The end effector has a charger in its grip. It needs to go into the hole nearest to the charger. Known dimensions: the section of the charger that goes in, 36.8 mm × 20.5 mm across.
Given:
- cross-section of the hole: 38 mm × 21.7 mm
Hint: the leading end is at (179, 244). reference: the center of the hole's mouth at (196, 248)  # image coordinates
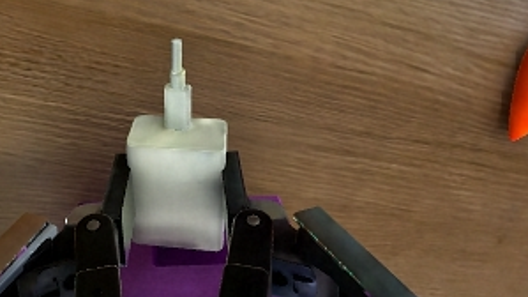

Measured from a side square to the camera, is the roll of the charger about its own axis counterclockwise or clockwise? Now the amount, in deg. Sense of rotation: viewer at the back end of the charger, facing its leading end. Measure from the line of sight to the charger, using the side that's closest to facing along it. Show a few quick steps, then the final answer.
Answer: Across its leading end, its midline runs from (163, 243) to (196, 246)
Square to the camera, that would run from (163, 245) to (196, 244)
So it's rolled about 8° clockwise
Answer: clockwise, 8°

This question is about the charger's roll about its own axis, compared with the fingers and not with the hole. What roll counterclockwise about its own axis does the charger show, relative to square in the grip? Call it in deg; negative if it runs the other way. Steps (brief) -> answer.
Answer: Across its leading end, its midline runs from (163, 243) to (196, 246)
Square in the fingers, that would run from (163, 244) to (196, 244)
So it's rolled about 6° clockwise
Answer: -6

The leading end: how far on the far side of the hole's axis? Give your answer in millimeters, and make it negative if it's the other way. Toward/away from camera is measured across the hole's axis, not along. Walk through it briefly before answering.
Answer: Leading end at (179, 244), hole at (196, 248)
Gap along the axis ≈ 2.7 mm
Pushed straight in, it lands at (179, 250)
Its miss has a component of 2.5 px to the near side
Scale that way ≈ 1.5 px/mm
Offset = 2.5 / 1.5 = 1.7 mm
Answer: -1.7

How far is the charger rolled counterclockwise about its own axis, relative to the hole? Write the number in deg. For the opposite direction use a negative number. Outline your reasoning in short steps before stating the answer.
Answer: Across its leading end, its midline runs from (163, 243) to (196, 246)
Matched to the hole, that would run from (163, 245) to (196, 244)
So it's rolled about 10° clockwise
Answer: -10

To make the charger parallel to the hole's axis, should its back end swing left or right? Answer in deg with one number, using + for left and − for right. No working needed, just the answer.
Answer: 0

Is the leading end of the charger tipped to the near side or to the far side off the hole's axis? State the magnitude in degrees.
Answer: far side, 13°

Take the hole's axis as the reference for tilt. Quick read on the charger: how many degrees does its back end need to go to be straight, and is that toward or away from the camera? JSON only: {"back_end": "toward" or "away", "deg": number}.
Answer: {"back_end": "away", "deg": 13}

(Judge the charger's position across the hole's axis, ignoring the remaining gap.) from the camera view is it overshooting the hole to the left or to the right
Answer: to the left
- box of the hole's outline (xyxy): [151, 231, 245, 266]
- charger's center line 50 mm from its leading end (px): (177, 146)
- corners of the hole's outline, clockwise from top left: (151, 234), (236, 231), (245, 263), (151, 266)
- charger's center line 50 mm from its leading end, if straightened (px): (177, 131)
